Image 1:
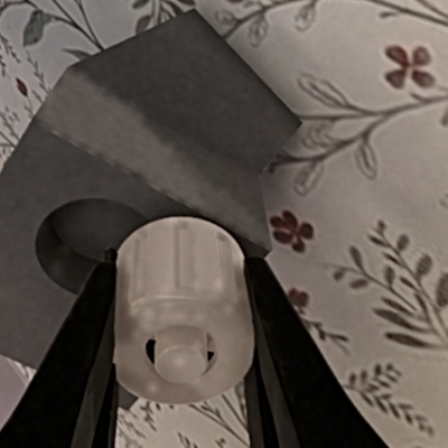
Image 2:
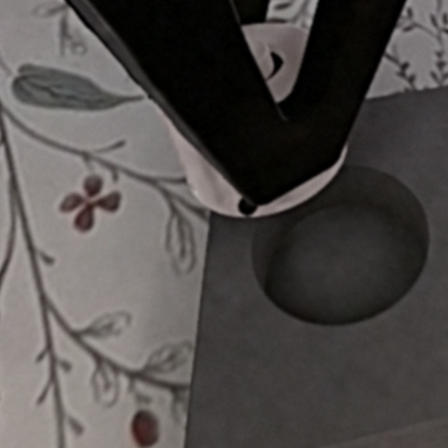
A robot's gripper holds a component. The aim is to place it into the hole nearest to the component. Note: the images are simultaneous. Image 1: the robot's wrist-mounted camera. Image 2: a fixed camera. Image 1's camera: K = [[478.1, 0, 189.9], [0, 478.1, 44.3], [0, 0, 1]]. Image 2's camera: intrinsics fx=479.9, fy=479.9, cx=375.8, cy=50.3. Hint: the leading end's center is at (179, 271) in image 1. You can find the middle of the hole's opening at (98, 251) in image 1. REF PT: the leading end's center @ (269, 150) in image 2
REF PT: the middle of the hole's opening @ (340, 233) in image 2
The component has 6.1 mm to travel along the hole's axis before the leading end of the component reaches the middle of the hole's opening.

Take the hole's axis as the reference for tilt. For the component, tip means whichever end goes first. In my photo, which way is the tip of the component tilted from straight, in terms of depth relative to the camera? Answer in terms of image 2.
Toward the camera
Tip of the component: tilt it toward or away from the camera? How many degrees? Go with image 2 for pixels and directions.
Away, 2°
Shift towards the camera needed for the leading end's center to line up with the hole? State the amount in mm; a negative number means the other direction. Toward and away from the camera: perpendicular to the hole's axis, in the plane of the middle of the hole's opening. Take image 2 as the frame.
16.2
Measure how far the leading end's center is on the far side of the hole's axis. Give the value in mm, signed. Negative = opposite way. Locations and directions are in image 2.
16.2
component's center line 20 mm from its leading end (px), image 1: (181, 360)
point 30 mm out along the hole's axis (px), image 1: (63, 384)
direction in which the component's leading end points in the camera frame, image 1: [-0.04, -0.32, 0.95]
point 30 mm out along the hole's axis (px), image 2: (319, 92)
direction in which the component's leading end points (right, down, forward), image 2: [0.10, 0.83, 0.55]
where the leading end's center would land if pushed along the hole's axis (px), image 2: (275, 173)
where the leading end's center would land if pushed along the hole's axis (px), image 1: (180, 250)
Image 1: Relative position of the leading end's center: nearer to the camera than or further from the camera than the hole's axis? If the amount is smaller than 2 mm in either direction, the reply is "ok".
nearer
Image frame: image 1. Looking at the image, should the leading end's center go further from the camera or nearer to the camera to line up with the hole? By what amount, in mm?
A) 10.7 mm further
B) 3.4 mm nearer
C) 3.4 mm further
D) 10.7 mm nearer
C
